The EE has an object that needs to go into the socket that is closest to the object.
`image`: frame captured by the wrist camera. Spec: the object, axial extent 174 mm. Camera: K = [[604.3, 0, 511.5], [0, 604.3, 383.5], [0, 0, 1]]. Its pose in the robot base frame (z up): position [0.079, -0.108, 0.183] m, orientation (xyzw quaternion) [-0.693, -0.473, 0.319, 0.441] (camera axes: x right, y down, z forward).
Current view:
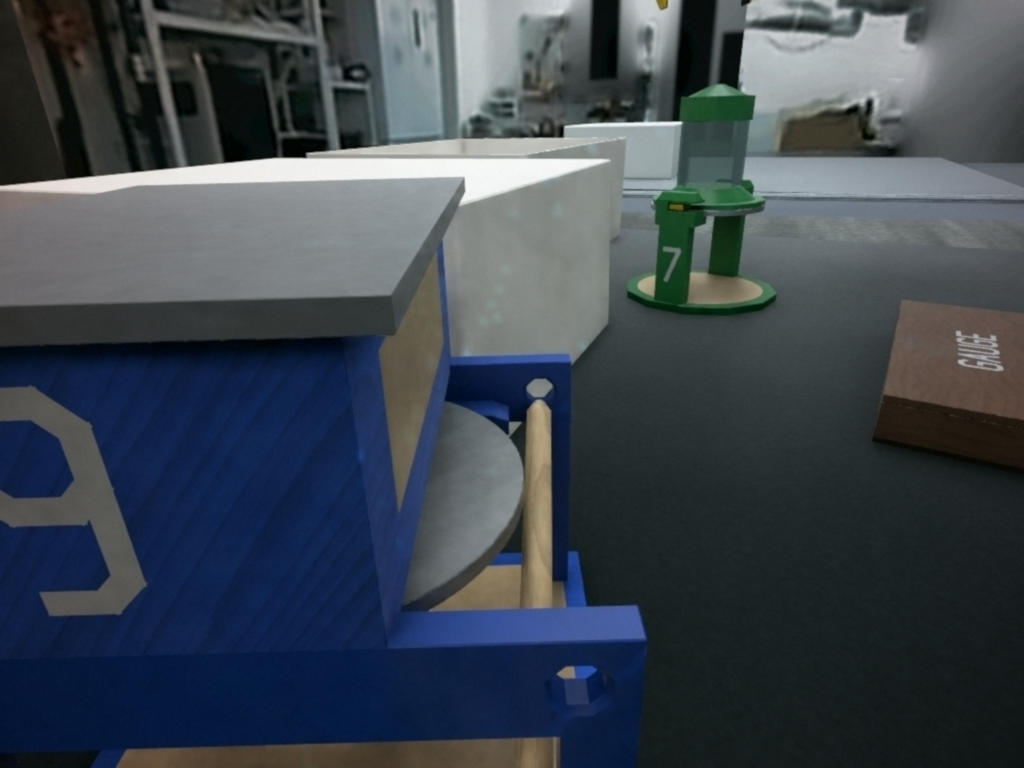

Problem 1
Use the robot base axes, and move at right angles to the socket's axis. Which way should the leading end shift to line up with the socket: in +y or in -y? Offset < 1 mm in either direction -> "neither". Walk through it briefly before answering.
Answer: Move right ≈ 0.9 mm, along [0.34, 0.94, 0.10]
Move away from the camera ≈ -2.7 mm, along [0.03, 0.10, -0.99]
y: 0.9 × 0.94 + -2.7 × 0.1 = 0.6 mm
So: neither
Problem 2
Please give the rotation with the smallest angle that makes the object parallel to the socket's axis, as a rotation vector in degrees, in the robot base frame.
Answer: [-5, -13, 4]
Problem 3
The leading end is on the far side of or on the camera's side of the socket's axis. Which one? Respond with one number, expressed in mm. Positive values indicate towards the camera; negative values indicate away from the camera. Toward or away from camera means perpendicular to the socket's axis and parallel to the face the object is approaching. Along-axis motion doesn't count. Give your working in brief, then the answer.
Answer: Leading end at x=539, y=402, socket at x=540, y=392
Gap along the axis ≈ 2.6 mm
Pushed straight in, it lands at x=538, y=399
Its miss has a component of 6.8 px away from the camera
Scale that way ≈ 2.55 px/mm
Offset = 6.8 / 2.55 = 2.7 mm
So: -2.7
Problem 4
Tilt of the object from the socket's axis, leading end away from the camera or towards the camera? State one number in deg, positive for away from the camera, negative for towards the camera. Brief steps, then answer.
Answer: If it were straight, the object would be seen about 27° from end-on
It's seen about 41° from end-on
Its rear end leans 41 - 27 = 14° away from the camera, so its leading end points towards the camera
So: -14
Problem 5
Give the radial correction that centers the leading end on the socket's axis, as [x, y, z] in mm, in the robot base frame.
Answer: [0.2, 0.6, 2.8]
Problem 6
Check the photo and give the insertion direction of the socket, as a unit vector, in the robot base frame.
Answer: [-0.94, 0.34, 0.01]
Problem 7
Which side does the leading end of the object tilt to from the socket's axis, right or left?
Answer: Right
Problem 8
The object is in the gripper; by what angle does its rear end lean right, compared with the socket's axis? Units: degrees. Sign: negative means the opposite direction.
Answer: -5
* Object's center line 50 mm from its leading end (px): x=537, y=517
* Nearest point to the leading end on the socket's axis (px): x=540, y=395
